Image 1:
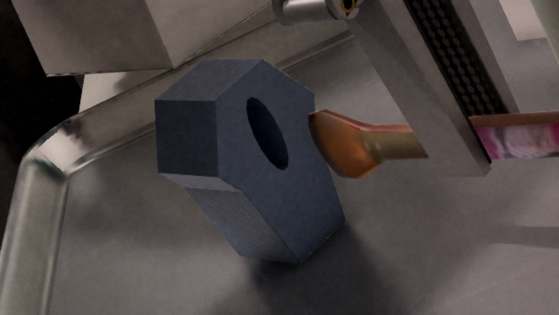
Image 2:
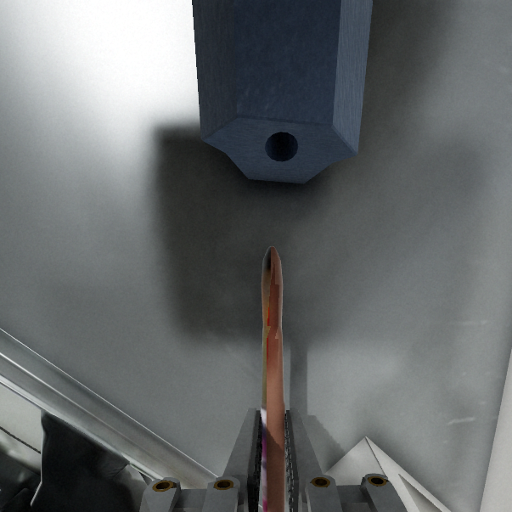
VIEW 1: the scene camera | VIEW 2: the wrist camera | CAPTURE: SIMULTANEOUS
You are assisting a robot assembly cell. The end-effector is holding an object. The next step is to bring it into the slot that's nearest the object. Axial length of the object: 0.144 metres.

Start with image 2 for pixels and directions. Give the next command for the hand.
Swing the object's rear end 4° farther from the camera, pivoting on its leading end. Shift the object 3.5 mm right and 2.2 mm closer to the camera. Then push it straight in.
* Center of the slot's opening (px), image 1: [267, 133]
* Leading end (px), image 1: [319, 146]
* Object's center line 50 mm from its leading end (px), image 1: [405, 141]
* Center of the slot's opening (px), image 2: [281, 148]
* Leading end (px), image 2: [271, 248]
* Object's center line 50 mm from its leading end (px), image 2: [272, 362]
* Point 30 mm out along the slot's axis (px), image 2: [279, 238]
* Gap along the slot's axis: 34.1 mm
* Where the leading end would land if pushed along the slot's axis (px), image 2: [272, 149]
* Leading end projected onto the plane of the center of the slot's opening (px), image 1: [264, 143]

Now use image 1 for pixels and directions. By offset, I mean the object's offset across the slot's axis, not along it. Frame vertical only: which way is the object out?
Toward the bottom

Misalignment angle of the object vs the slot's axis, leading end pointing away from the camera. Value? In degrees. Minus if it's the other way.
1
